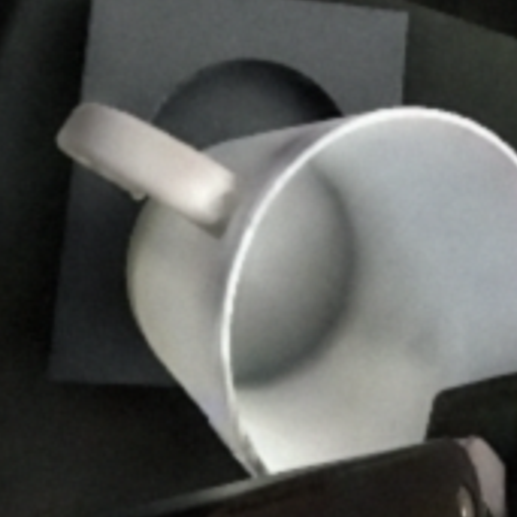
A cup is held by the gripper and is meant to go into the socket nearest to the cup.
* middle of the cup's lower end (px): (243, 259)
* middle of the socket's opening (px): (247, 168)
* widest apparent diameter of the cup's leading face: 244 px
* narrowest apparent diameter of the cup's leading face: 214 px
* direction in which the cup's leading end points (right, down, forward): [-0.46, 0.05, 0.89]
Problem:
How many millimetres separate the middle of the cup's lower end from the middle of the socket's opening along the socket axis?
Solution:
Unclear from nearly end-on: probably 9 to 33 mm. A side view would help.
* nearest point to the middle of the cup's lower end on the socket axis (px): (253, 166)
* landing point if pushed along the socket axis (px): (238, 252)
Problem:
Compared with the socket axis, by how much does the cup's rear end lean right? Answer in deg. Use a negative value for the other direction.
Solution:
18
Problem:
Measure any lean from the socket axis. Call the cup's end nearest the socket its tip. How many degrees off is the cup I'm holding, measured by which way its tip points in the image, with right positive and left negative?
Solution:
-18°
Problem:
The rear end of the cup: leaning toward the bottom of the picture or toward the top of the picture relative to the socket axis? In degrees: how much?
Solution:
down, 2°
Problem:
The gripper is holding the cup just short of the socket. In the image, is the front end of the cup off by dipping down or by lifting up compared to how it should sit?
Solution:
up
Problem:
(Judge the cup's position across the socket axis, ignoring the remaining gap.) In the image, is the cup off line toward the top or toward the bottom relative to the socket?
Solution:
Toward the bottom
